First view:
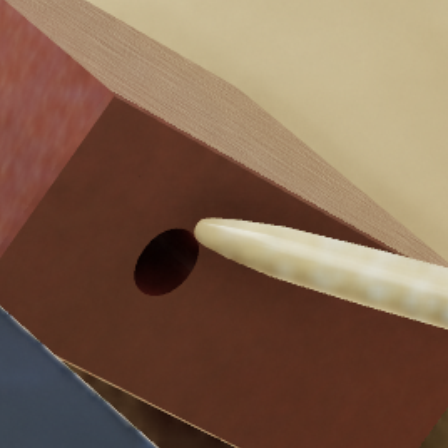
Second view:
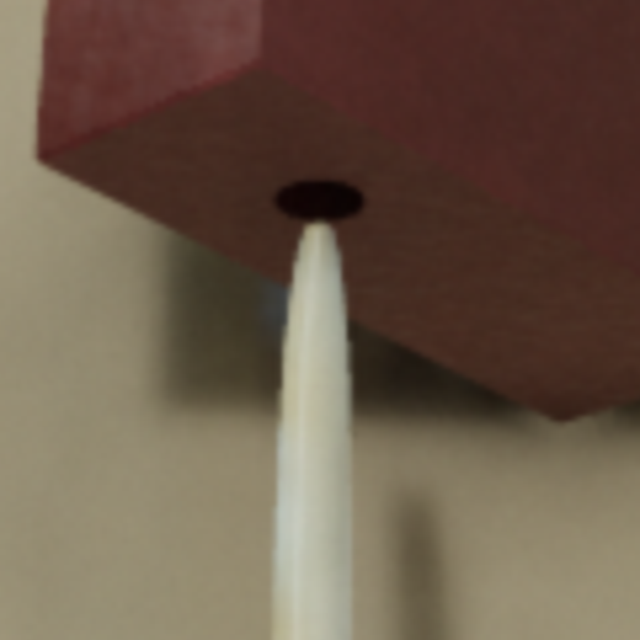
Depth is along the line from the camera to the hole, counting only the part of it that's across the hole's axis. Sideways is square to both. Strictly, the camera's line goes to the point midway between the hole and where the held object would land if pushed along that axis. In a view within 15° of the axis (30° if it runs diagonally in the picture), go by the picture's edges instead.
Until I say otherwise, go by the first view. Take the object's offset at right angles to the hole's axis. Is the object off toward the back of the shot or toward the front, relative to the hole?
Toward the front

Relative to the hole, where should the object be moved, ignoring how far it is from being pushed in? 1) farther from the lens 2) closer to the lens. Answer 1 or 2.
1

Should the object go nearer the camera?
No

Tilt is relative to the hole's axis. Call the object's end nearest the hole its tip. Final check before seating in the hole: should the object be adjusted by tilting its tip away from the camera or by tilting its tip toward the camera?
It should be adjusted by tilting its tip 19° toward the camera.

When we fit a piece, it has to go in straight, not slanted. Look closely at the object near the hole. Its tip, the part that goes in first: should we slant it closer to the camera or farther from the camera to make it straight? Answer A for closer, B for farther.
A

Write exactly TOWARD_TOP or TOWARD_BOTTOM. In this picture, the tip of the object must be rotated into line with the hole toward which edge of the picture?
TOWARD_TOP

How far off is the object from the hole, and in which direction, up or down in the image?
5 mm up

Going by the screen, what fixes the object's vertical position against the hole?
Bring it lower

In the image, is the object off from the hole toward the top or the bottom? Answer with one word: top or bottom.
top
